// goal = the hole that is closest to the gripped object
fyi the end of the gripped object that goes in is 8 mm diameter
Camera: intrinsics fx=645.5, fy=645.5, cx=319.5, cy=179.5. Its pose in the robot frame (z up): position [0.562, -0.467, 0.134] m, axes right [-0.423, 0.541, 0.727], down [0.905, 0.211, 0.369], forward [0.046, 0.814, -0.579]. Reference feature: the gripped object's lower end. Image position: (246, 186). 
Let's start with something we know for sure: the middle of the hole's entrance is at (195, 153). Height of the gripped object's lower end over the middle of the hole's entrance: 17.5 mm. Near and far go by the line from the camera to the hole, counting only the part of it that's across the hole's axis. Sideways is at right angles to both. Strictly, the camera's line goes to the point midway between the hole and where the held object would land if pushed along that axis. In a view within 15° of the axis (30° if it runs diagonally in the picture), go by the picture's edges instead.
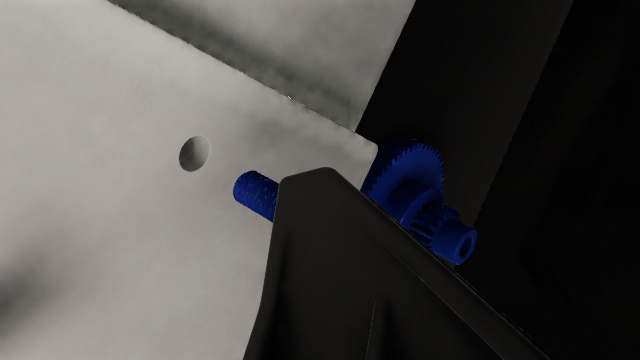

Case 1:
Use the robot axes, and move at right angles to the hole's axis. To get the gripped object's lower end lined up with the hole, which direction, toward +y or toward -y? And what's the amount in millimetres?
-y, 2 mm
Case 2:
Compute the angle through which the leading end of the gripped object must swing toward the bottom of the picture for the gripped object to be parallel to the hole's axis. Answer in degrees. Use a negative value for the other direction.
0
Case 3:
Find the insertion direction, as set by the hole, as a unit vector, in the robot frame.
[0.00, 0.00, -1.00]
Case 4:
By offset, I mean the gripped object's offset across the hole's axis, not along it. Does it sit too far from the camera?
Yes.
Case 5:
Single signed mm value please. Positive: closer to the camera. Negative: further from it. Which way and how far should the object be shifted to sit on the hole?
2
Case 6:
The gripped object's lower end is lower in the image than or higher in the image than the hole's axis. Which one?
Lower
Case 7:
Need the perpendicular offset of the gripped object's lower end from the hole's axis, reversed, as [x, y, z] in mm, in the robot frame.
[-0.9, -1.7, 0.0]
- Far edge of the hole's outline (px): (207, 160)
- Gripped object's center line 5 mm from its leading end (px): (260, 194)
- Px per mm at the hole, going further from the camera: 3.1
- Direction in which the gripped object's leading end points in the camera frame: [-0.72, -0.37, 0.58]
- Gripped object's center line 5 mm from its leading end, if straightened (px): (261, 194)
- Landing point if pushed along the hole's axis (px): (198, 159)
